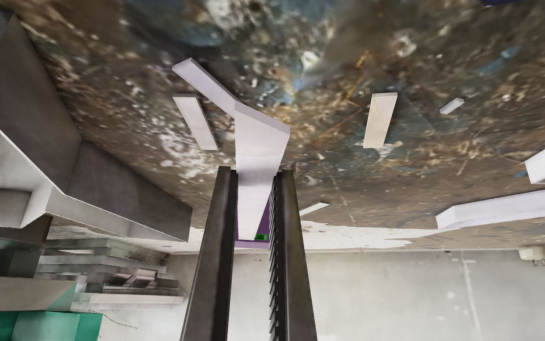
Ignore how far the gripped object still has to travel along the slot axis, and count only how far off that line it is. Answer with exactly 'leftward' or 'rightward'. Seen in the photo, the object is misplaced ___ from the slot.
leftward
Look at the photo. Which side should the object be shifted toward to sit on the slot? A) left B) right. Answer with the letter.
B
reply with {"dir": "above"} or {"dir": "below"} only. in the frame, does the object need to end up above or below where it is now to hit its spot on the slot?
{"dir": "above"}
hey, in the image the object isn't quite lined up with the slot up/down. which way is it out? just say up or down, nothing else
down
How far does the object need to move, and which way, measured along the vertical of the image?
2.8 mm toward the top
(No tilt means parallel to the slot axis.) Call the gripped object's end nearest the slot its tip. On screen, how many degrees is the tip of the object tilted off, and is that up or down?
3°, up
